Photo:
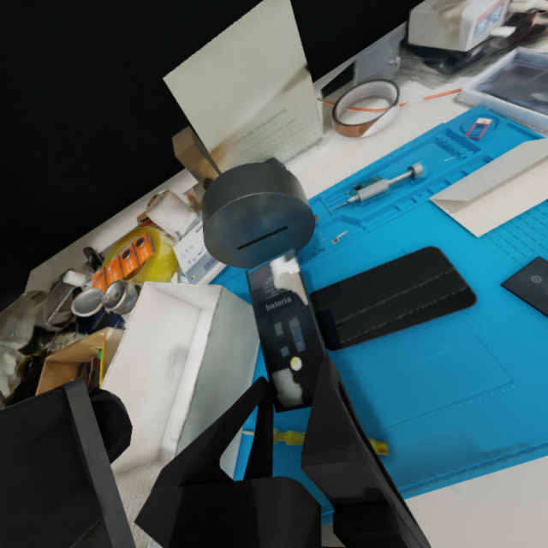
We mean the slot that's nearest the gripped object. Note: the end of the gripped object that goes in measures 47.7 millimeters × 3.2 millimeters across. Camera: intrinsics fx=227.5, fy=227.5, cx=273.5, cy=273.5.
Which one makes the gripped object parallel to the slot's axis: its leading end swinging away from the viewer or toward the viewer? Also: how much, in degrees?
8° away

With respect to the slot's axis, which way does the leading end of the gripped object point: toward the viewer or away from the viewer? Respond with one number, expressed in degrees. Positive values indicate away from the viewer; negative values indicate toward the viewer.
-8

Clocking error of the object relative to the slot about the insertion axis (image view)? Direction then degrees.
CCW 9 deg

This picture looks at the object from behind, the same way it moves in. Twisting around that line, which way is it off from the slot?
Counterclockwise.

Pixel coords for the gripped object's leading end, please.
(268, 260)

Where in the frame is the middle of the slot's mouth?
(261, 238)

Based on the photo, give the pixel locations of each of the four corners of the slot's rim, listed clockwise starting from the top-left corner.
(235, 248), (286, 225), (288, 228), (238, 250)

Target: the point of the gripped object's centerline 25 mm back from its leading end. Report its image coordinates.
(275, 288)

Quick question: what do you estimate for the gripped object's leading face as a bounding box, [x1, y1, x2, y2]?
[245, 247, 293, 271]

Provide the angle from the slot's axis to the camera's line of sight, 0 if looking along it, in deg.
51

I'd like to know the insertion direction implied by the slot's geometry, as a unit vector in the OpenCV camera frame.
[-0.20, -0.84, 0.50]

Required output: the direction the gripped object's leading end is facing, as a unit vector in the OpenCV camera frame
[-0.24, -0.90, 0.37]

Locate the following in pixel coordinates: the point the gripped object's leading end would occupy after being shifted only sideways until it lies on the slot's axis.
(265, 257)

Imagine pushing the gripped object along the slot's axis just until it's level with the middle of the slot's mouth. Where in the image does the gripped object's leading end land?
(264, 241)

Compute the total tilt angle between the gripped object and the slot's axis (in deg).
9
